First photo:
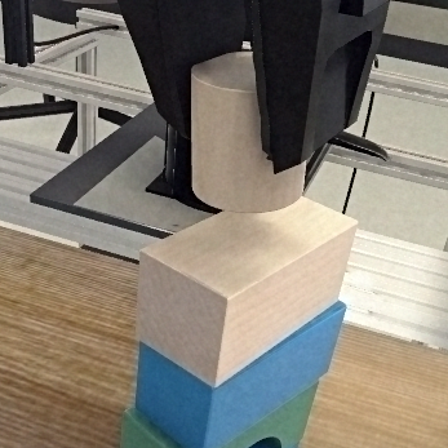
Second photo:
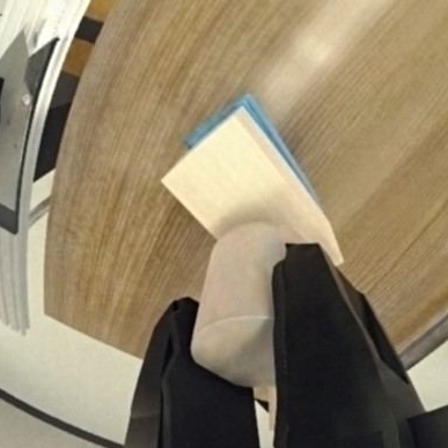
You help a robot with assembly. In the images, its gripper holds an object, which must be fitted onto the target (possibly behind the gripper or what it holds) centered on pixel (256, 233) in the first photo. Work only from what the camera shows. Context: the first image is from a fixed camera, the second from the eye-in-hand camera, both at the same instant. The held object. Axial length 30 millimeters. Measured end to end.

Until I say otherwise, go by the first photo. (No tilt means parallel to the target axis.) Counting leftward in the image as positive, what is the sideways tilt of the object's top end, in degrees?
5°
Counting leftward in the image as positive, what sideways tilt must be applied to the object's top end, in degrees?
-5°
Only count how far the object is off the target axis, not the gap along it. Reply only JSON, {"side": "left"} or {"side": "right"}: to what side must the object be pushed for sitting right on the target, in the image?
{"side": "right"}
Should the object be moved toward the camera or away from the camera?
away from the camera
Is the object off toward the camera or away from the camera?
toward the camera
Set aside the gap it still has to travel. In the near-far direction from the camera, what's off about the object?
It's too near the camera.
